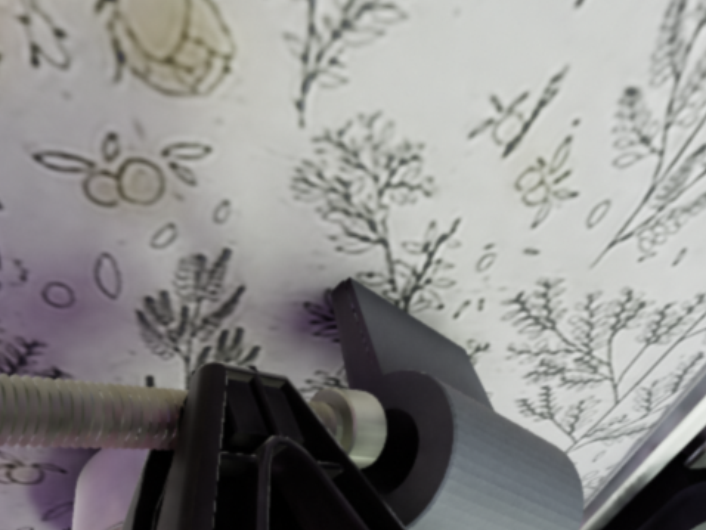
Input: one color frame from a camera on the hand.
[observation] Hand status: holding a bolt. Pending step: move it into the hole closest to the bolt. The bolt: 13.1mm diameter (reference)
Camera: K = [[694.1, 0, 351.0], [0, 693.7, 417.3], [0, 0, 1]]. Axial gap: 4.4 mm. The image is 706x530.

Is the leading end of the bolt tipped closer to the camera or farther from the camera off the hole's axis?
Farther
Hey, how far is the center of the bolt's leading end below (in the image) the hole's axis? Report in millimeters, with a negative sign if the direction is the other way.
-1.9
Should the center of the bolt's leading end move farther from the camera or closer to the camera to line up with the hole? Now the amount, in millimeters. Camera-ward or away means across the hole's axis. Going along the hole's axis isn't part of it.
Closer, 2.6 mm
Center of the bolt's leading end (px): (360, 429)
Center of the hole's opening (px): (383, 452)
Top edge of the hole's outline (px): (401, 409)
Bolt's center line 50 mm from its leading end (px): (67, 413)
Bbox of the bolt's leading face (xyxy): [334, 391, 389, 468]
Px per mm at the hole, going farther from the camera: 4.0
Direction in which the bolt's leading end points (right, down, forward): [0.71, 0.05, 0.70]
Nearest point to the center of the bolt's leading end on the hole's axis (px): (365, 444)
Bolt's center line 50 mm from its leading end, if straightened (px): (78, 305)
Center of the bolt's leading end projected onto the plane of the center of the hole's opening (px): (378, 437)
